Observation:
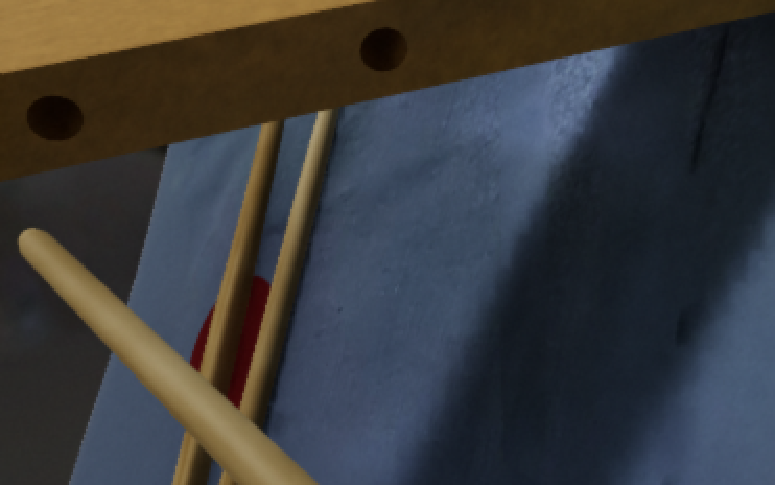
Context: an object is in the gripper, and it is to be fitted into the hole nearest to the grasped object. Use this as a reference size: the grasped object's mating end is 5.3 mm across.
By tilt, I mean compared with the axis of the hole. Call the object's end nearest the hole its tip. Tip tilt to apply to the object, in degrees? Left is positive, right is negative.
-24°
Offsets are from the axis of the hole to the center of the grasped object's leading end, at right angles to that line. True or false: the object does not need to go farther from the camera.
False
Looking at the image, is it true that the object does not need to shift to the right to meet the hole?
No
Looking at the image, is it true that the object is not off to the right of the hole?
Yes
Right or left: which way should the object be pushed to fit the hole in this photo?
It should be pushed to the right.
